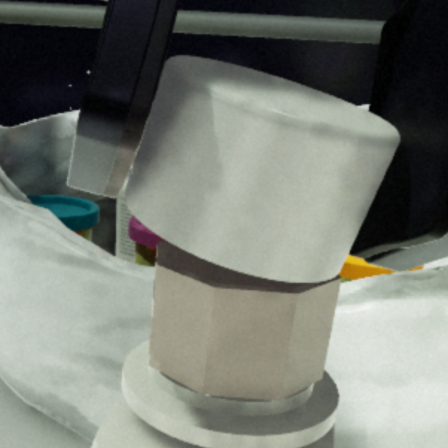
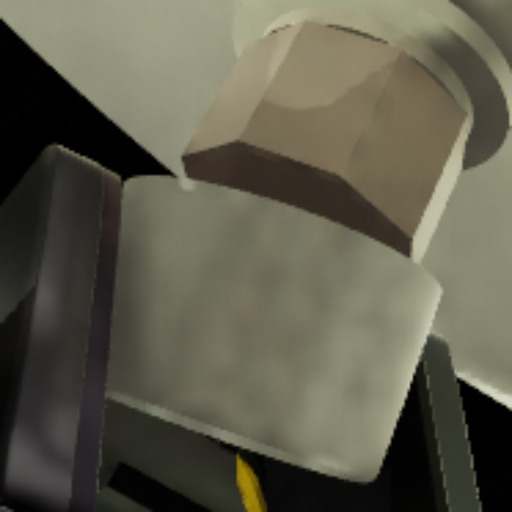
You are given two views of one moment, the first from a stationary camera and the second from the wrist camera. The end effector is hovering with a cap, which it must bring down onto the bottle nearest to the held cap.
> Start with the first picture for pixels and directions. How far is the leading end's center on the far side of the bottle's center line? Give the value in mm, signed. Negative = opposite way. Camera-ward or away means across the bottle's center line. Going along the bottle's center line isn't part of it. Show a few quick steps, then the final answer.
The first picture: leading end at (232, 224), bottle at (244, 258)
The second picture: leading end at (280, 244), bottle at (296, 223)
Let g be the gap along the axis, d the offset away from the first picture's camera, and s the offset to the right in the first picture
s ≈ -2.1 mm
In the first picture it looks 4.3 mm out along the axis: 0.96 g + 0.29 d = 4.3
In the second picture it looks -0.4 mm across the axis (right is positive): 0.61 d + 0.79 s = -0.4
Solving: g = 3.9 mm, d = 2.1 mm
Final answer: 2.1
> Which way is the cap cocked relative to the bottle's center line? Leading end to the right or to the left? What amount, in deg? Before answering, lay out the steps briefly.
Leading end at (232, 224)
10 mm back along its center line: (259, 153)
If it were straight, that would be at (241, 148)
The difference has a component of 18.3 px to the right
At about 7.95 px/mm, that's 18.3 / 7.95 = 2.3 mm
Its rear end leans asin(2.3 / 10) = 13° that way, so its leading end points to the left
Final answer: left, 13°
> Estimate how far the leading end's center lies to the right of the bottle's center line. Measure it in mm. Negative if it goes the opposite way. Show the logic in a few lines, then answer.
Leading end at (232, 224), bottle at (244, 258)
Gap along the axis ≈ 3.9 mm
Pushed straight on, it lands at (229, 252)
Its miss has a component of 15.7 px to the left
Scale that way ≈ 7.55 px/mm
Offset = 15.7 / 7.55 = 2.1 mm
Final answer: -2.1
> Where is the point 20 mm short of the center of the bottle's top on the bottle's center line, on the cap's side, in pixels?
(264, 101)
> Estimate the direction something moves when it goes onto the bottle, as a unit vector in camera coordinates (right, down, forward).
[-0.06, 0.94, 0.34]
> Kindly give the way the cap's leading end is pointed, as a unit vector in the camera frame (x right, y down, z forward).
[-0.26, 0.85, 0.45]
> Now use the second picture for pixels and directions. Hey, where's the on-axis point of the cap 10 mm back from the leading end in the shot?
(243, 348)
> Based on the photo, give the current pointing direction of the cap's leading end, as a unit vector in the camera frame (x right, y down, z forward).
[0.35, -0.89, 0.31]
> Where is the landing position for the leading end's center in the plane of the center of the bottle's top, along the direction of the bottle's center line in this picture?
(298, 209)
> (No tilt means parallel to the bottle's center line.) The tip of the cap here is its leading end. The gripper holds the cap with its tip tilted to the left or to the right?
The tip is tilted to the left.
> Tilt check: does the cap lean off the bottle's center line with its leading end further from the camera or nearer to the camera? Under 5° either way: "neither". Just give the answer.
nearer
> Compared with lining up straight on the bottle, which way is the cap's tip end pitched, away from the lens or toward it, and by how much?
Toward the lens, 12°
